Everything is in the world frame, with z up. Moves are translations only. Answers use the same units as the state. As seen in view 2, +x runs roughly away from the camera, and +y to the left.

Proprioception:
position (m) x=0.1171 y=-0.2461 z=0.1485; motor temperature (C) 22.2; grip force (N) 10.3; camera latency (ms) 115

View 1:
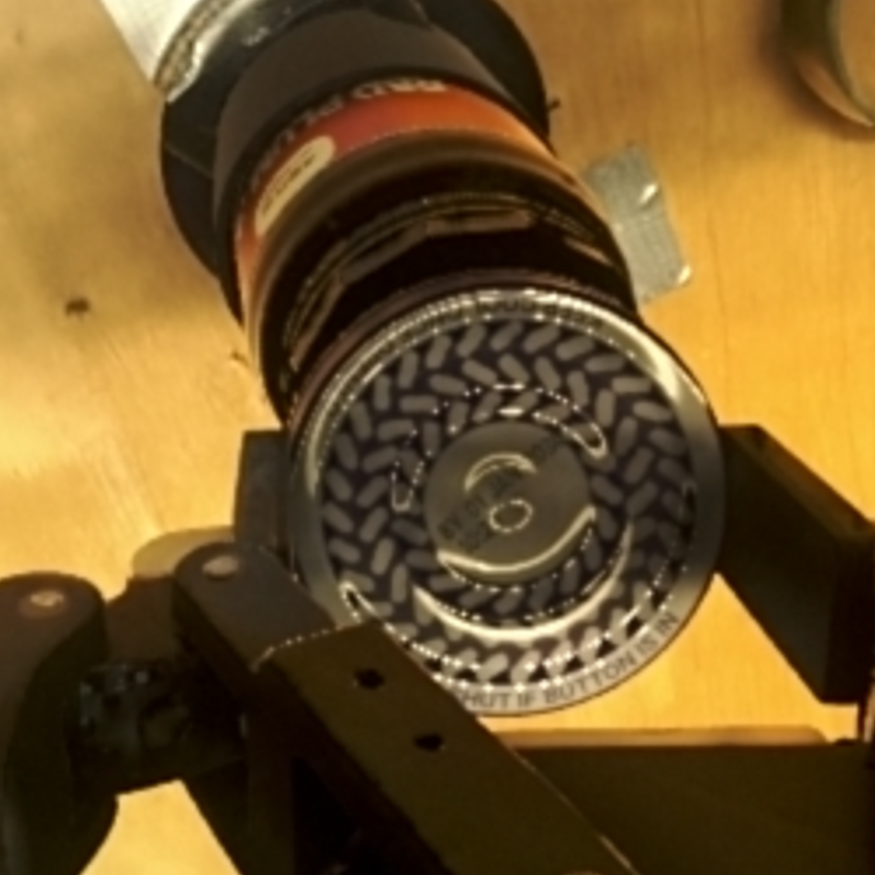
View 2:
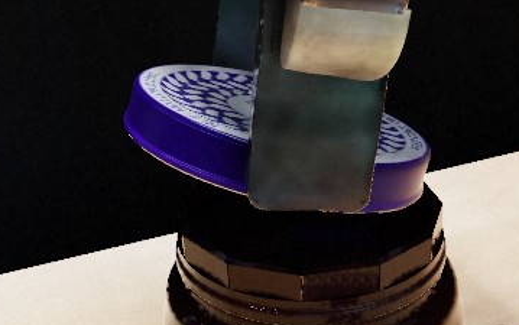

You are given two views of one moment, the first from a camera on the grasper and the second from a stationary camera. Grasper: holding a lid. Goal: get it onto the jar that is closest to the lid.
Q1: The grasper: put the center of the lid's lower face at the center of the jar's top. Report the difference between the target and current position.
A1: x=-0.0001 y=-0.0071 z=-0.0142
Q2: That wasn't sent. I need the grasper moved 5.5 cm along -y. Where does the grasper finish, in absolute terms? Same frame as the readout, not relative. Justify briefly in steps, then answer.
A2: Now at x=0.1171 y=-0.2461 z=0.1485
Move by x=0.0000 y=-0.0550 z=0.0000
x: 0.1171 + 0.0000 = 0.1171
y: -0.2461 - 0.0550 = -0.3011
z: 0.1485 + 0.0000 = 0.1485
=> x=0.1171 y=-0.3011 z=0.1485
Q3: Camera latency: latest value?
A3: 115 ms
